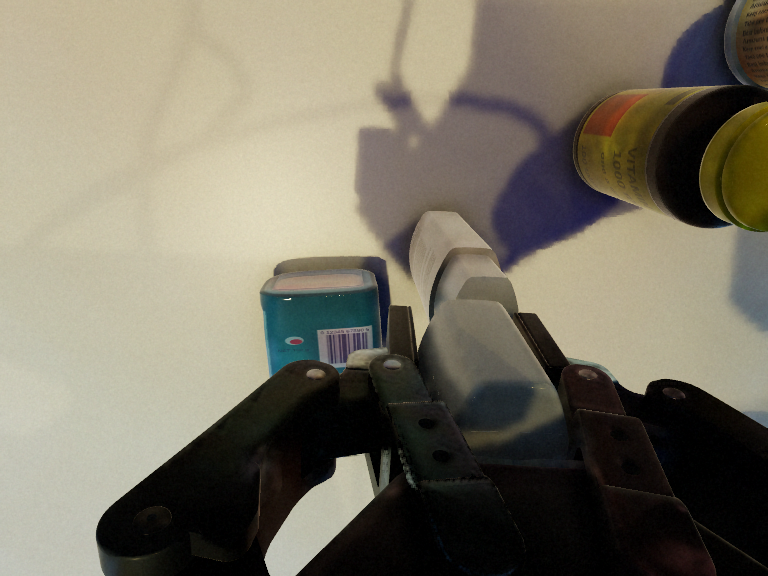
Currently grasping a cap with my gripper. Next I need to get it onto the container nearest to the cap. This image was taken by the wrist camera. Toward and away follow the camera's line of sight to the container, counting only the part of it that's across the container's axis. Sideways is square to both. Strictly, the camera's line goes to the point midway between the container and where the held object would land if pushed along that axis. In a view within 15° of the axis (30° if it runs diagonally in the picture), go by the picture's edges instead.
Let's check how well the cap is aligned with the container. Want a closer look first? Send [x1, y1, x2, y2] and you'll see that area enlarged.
[320, 220, 600, 500]
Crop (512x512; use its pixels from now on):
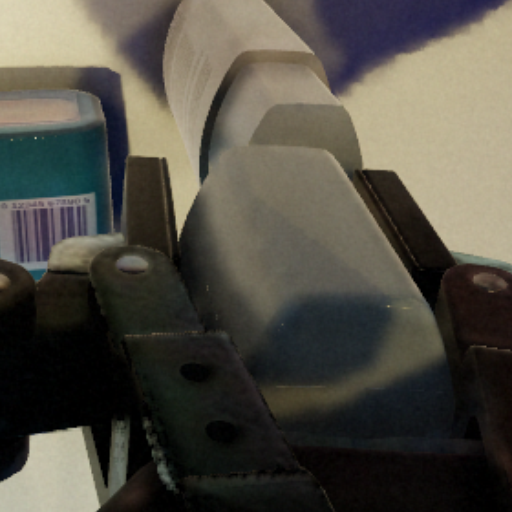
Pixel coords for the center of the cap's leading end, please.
(262, 276)
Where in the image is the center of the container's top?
(296, 204)
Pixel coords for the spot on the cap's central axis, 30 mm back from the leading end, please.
(305, 395)
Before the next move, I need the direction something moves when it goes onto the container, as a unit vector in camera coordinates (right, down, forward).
[-0.05, -0.34, 0.94]
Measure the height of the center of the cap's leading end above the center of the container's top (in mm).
25.9 mm
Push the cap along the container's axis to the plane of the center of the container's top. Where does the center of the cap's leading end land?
(234, 207)
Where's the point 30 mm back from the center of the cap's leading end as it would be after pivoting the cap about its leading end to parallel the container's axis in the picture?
(307, 390)
